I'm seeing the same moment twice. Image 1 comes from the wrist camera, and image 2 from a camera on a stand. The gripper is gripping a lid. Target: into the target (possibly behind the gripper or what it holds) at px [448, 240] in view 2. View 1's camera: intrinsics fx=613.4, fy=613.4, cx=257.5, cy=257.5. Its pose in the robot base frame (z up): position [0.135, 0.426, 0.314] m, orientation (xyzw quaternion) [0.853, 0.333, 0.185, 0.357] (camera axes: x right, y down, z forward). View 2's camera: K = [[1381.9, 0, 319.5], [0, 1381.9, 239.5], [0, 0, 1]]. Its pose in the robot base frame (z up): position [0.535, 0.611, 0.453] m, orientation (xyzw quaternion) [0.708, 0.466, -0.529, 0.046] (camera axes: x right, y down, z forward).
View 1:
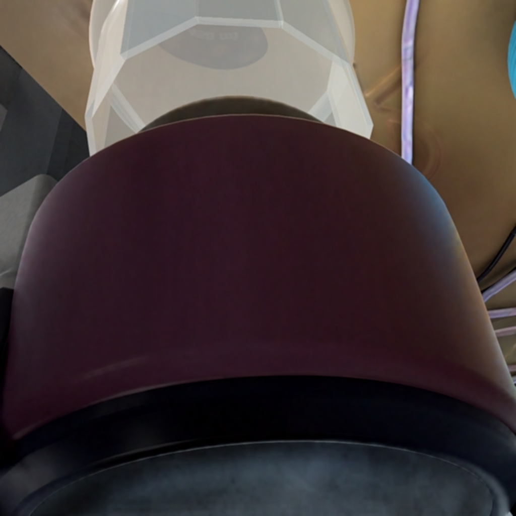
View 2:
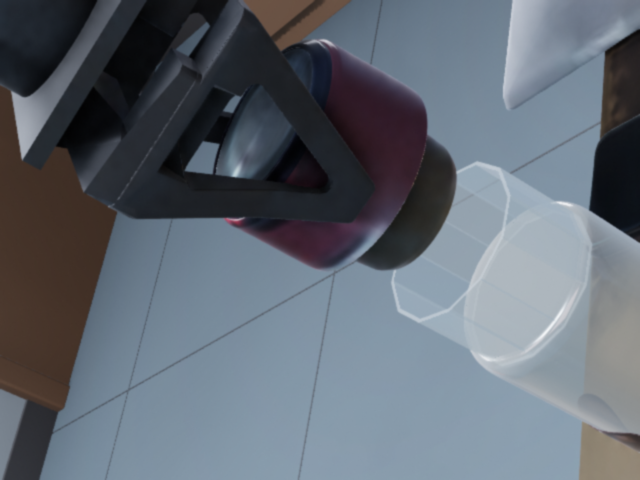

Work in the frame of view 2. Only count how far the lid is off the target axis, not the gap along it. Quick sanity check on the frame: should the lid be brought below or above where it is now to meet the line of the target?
Below
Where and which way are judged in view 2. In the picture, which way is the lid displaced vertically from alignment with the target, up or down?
Up
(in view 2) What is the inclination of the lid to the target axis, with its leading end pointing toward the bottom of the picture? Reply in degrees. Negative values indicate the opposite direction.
-0.6
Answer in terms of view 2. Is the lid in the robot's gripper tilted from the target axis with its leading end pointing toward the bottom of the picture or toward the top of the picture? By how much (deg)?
up, 0.6°
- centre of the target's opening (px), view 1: (231, 151)
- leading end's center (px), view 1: (236, 193)
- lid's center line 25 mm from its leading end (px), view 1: (243, 293)
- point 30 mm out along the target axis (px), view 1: (239, 251)
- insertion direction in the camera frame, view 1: [-0.08, -0.73, 0.68]
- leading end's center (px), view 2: (415, 211)
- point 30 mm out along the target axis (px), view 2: (382, 202)
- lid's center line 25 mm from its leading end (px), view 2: (357, 179)
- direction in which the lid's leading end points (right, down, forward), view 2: [0.80, 0.42, 0.43]
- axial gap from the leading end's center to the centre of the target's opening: 17.3 mm
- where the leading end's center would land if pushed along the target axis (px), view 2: (452, 232)
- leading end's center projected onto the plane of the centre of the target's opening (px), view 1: (232, 140)
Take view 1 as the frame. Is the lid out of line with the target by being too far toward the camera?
Yes
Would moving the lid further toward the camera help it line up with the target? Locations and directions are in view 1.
No
